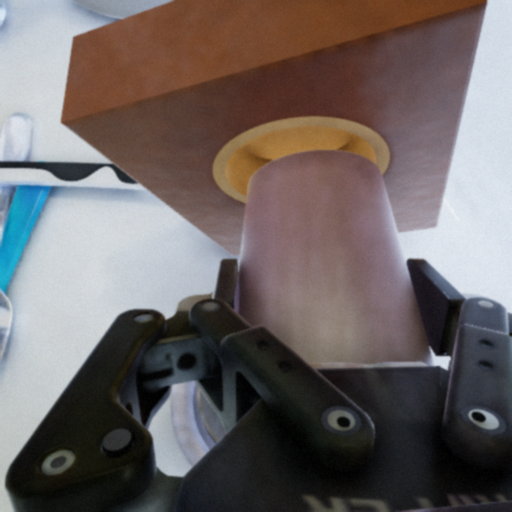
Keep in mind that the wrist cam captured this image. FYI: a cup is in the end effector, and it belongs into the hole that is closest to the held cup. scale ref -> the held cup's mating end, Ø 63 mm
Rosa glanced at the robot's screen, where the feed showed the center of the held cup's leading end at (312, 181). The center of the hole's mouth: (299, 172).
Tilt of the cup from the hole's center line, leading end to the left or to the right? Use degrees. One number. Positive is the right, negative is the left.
0.6
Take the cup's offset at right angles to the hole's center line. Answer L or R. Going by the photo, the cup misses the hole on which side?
R
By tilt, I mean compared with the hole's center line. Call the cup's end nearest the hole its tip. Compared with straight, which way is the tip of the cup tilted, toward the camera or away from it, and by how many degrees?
Toward the camera, 2.7°
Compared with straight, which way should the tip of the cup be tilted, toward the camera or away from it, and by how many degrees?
Away from the camera, 2.7°
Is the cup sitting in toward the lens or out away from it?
out
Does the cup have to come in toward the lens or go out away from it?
in
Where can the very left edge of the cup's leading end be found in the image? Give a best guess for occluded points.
(248, 187)
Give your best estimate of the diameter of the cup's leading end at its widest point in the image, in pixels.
132
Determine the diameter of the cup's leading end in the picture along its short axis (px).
58
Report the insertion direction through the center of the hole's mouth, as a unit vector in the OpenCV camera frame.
[-0.03, -0.95, 0.32]
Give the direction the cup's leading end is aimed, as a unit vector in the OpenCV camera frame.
[-0.03, -0.96, 0.27]
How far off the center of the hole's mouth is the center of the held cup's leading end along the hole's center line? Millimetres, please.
2.8 mm
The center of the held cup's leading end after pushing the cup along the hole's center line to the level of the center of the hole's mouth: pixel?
(312, 175)
